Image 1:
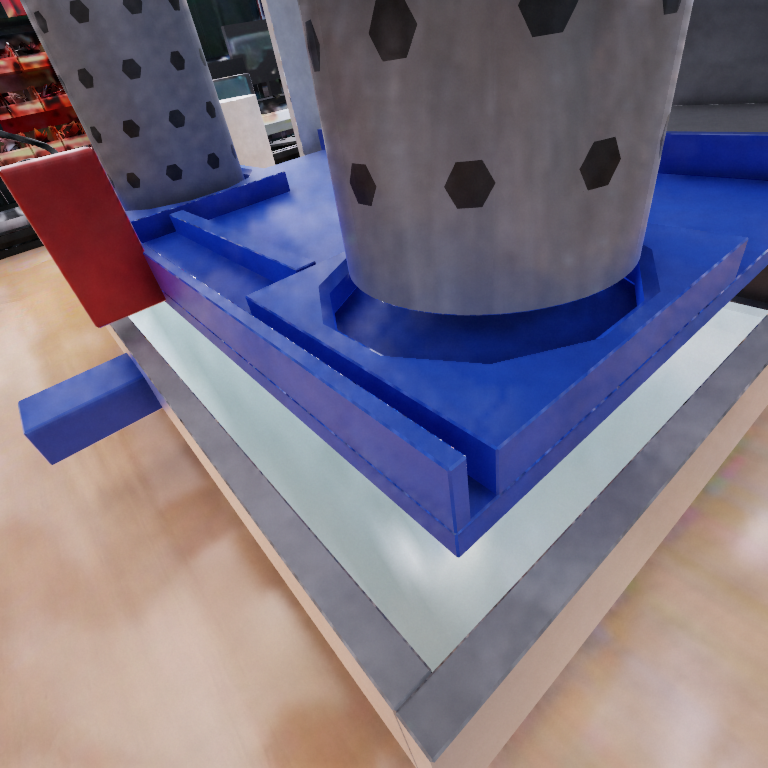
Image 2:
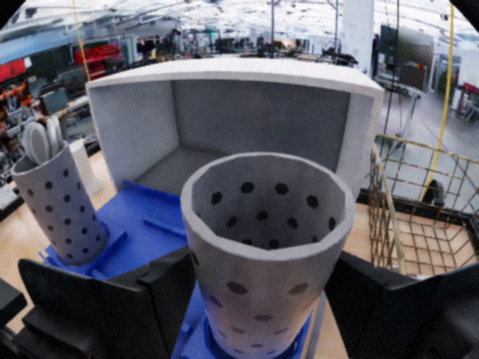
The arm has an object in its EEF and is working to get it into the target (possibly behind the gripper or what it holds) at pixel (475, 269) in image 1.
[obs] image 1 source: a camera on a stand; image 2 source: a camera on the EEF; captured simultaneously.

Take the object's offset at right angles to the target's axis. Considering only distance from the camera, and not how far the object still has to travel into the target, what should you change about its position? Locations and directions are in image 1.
Move it closer to the camera
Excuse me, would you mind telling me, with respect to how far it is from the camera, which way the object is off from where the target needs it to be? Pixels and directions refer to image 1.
Too far from the camera
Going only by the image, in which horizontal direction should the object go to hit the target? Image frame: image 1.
Leftward
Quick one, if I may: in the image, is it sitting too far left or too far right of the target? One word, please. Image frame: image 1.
right
